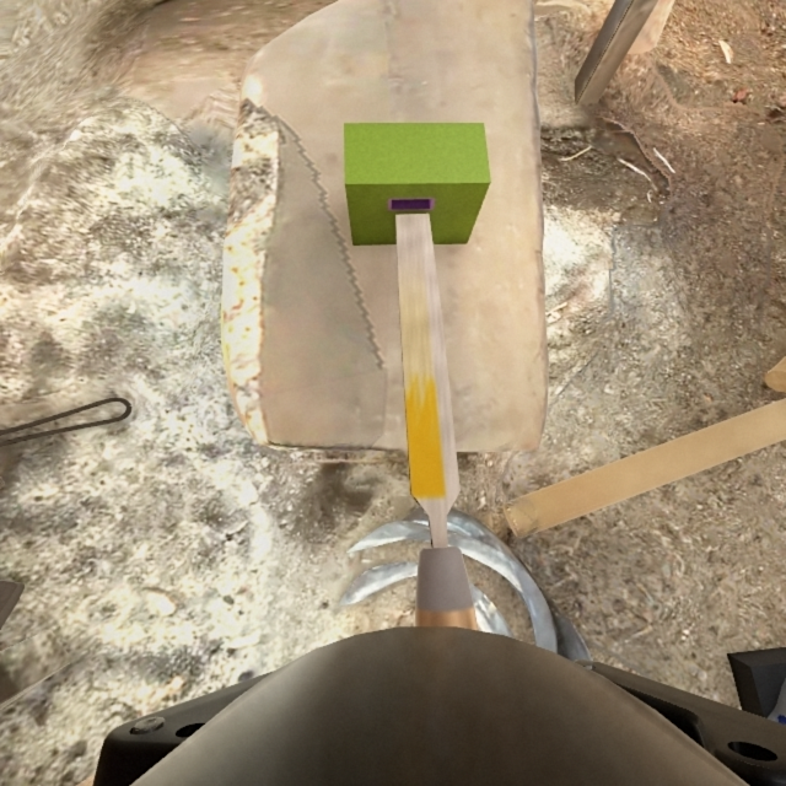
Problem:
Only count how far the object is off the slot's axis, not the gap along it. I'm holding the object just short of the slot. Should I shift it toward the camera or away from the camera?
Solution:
I should shift it away from the camera.
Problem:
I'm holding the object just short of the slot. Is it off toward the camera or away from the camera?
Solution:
It's off toward the camera.
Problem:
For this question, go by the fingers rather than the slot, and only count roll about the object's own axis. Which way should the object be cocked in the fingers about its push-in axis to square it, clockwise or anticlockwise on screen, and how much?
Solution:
anticlockwise, 8°
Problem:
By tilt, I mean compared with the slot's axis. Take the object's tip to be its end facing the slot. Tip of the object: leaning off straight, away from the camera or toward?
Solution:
Away
